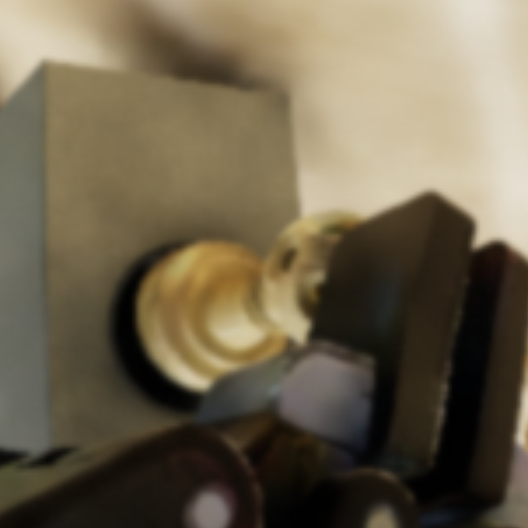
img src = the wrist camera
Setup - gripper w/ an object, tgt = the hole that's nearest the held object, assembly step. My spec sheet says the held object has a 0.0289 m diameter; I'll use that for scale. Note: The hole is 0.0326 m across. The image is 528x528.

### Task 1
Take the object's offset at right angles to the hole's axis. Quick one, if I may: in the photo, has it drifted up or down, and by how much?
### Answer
Up, 1.8 mm
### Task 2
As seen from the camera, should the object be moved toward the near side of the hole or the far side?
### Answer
near
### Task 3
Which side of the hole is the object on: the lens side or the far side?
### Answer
the far side
